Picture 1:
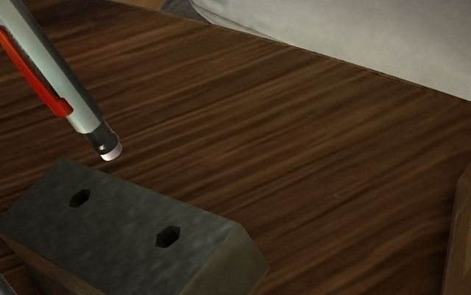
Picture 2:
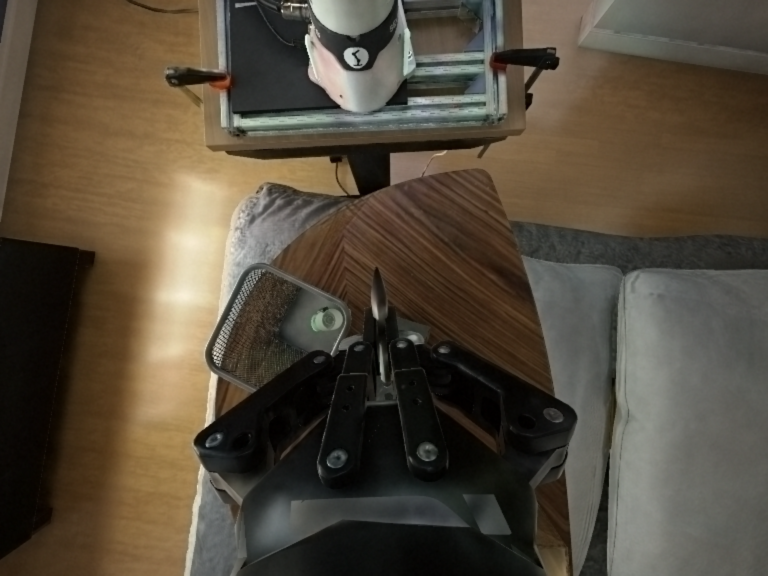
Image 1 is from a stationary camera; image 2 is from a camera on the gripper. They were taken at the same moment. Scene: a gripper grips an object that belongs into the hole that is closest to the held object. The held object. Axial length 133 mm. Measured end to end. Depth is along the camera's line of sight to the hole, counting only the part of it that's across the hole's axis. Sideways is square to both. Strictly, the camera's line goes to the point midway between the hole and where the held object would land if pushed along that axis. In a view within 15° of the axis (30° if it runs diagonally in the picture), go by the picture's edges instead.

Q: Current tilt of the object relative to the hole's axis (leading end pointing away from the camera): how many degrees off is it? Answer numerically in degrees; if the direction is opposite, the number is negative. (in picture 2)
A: 1

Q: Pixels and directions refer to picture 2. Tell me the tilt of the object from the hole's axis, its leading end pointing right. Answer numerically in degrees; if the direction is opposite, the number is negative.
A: 0

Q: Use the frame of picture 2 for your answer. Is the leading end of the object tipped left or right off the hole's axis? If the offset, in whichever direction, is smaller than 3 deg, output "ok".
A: ok

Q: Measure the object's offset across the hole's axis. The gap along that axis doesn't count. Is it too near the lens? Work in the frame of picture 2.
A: Yes

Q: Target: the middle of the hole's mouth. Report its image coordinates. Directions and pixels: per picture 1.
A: (167, 236)

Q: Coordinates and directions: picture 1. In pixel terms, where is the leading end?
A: (113, 153)

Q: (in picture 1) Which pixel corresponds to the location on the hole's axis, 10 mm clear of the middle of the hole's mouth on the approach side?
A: (151, 215)

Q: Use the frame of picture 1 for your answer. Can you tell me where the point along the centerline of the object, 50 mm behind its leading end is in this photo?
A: (8, 13)

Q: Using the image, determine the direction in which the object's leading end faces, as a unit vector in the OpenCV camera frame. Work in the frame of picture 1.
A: [0.44, 0.70, 0.56]

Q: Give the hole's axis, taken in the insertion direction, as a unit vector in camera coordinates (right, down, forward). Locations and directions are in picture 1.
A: [0.45, 0.70, 0.56]

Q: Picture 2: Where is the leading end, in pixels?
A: (387, 384)

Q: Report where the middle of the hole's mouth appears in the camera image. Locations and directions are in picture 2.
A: (388, 397)

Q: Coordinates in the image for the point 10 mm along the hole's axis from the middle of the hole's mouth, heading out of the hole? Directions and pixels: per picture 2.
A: (387, 393)

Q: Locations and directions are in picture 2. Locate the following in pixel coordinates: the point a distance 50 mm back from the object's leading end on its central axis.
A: (384, 354)

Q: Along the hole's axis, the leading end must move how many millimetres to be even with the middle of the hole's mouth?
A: 36.2 mm

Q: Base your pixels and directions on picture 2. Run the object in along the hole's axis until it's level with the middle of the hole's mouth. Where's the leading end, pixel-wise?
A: (388, 400)

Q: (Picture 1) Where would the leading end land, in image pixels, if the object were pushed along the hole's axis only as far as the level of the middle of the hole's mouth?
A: (175, 235)

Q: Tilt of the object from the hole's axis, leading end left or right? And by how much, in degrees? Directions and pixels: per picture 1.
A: left, 1 deg

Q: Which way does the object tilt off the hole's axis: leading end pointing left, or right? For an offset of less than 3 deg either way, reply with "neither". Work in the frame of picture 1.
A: neither
